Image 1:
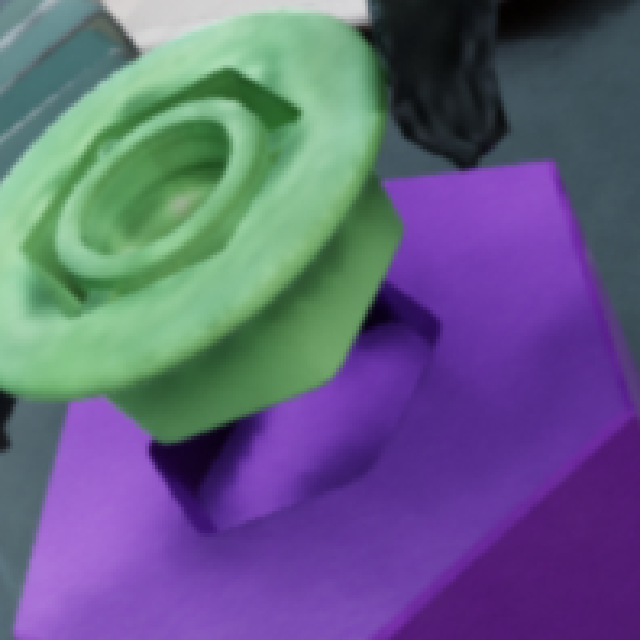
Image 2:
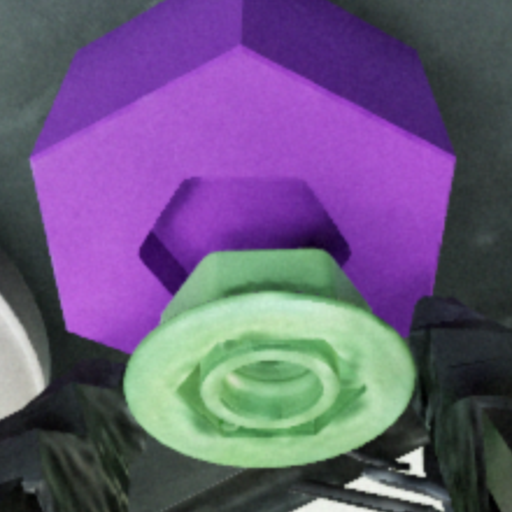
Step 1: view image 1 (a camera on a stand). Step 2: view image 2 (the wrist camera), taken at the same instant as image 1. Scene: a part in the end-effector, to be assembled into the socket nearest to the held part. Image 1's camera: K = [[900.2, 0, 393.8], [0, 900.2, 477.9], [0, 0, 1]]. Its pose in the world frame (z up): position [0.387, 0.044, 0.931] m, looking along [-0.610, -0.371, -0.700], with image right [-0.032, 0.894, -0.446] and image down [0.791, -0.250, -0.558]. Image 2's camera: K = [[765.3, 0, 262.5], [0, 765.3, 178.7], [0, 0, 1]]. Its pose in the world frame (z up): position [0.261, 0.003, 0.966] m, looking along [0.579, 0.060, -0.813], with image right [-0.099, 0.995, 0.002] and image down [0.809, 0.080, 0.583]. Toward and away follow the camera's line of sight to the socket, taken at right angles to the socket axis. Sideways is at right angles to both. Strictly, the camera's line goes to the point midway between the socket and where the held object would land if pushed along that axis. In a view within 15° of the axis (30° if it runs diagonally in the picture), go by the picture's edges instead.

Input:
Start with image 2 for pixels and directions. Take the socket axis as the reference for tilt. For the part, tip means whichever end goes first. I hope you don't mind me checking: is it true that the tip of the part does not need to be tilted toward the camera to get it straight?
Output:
Yes
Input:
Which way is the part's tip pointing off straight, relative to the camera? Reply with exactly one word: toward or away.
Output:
toward
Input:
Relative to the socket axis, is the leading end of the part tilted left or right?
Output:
Left
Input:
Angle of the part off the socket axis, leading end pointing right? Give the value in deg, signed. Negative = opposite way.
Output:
-2
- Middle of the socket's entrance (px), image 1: [286, 389]
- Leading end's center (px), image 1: [249, 300]
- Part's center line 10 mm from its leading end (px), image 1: [173, 208]
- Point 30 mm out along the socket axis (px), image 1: [41, 100]
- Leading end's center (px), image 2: [266, 310]
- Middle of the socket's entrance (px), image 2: [244, 253]
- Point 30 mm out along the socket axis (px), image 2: [239, 434]
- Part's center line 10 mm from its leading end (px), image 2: [269, 375]
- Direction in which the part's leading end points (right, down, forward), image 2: [-0.04, -0.66, 0.75]
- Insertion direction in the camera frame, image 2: [0.00, -0.58, 0.81]
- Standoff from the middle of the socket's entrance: 10.3 mm
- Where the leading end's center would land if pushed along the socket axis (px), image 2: [266, 257]
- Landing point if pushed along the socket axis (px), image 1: [316, 383]
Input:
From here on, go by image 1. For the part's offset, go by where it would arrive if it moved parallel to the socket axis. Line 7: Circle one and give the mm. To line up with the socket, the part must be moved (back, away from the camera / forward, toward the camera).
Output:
Back, away from the camera, 2.1 mm
